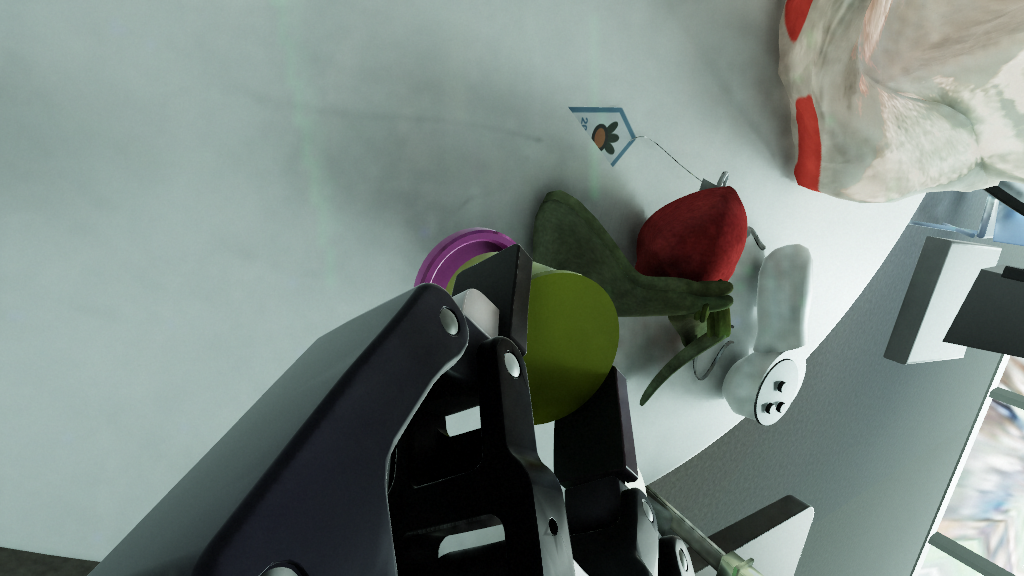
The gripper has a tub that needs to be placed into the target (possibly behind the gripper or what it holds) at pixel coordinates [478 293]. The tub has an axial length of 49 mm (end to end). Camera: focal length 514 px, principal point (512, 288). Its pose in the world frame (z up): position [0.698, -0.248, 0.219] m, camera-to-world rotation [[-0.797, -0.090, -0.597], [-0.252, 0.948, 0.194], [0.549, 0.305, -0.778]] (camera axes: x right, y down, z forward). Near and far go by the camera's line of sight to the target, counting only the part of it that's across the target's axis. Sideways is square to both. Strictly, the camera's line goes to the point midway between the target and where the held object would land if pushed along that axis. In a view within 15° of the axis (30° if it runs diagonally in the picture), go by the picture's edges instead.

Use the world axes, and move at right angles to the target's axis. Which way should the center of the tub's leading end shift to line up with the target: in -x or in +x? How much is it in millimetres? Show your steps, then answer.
Move down in the image ≈ 0.2 mm, along [0.37, 0.93, 0.00]
Move away from the camera ≈ 3.0 mm, along [-0.93, 0.37, 0.00]
x: 0.2 × 0.37 + 3.0 × -0.93 = -2.7 mm
Answer: -x, 2.7 mm

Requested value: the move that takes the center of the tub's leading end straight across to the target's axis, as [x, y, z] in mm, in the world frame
[-2.7, 1.3, 0.0]

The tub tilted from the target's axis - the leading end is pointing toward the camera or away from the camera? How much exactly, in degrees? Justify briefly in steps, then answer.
If it were straight, the tub would be seen about 37° from end-on
It's seen about 30° from end-on
Its rear end leans 37 - 30 = 7° toward the camera, so its leading end points away from the camera
Answer: Away, 7 degrees

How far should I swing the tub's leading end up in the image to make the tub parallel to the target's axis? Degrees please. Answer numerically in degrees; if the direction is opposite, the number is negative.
-4

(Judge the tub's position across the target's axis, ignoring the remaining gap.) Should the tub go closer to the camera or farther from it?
Farther

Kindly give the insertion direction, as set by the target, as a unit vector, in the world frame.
[0.00, 0.00, -1.00]

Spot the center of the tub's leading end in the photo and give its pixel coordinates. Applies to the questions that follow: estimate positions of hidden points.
(489, 300)

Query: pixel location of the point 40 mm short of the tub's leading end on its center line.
(539, 342)

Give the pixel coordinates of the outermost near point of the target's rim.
(437, 268)

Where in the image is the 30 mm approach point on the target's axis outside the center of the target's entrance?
(521, 320)

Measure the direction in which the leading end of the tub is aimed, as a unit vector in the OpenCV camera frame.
[-0.41, -0.30, 0.86]

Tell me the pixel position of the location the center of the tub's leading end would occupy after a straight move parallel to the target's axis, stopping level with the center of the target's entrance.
(473, 289)
